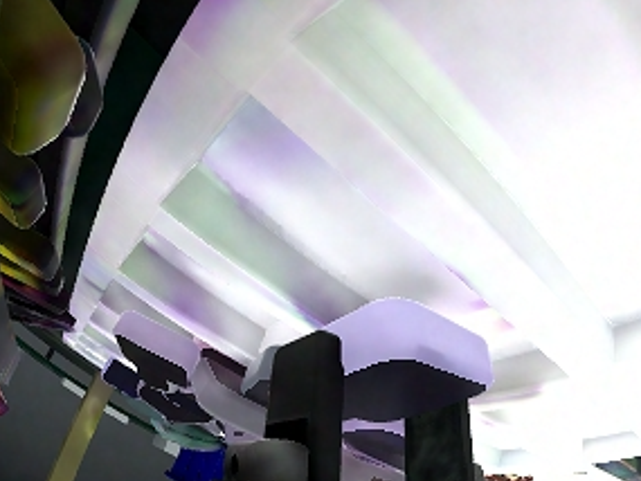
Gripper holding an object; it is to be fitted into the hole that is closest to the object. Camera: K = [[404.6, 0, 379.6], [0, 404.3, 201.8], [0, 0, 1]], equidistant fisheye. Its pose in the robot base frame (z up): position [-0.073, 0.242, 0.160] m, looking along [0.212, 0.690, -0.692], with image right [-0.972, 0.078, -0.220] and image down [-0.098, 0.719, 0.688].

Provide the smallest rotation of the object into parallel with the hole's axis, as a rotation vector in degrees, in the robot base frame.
[1, 16, 0]
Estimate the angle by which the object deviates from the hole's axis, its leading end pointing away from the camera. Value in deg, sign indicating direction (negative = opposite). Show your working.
If it were straight, the object would be seen about 66° from end-on
It's seen about 65° from end-on
Its back end leans 66 - 65 = 1° towards the camera, so its leading end points away from the camera
Final answer: 1
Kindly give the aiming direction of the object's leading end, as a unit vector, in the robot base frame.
[0.27, -0.01, -0.96]
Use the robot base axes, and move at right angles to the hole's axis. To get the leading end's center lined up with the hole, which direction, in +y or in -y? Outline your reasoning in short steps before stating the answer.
Move right ≈ 0.1 mm, along [-0.99, 0.16, 0.00]
Move away from the camera ≈ -8.0 mm, along [0.16, 0.99, 0.00]
y: 0.1 × 0.16 + -8.0 × 0.99 = -7.9 mm
Final answer: -y
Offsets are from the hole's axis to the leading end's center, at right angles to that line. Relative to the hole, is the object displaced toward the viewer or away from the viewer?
Away from the viewer
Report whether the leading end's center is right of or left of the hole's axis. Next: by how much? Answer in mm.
Left, 0.1 mm
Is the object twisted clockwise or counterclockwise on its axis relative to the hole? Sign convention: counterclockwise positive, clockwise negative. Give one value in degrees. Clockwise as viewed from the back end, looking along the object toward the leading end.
-2
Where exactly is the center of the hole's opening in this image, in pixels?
x=394, y=313
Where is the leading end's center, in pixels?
x=385, y=347
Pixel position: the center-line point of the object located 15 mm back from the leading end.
x=389, y=396
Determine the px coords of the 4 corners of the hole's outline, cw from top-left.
x=243, y=89, x=574, y=380, x=458, y=400, x=159, y=200
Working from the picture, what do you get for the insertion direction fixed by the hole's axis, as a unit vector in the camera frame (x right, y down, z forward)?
[0.22, -0.69, 0.69]
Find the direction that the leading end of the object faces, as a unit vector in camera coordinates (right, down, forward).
[-0.05, -0.70, 0.71]
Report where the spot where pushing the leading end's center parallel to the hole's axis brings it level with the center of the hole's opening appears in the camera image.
x=391, y=325
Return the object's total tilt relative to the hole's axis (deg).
16 degrees
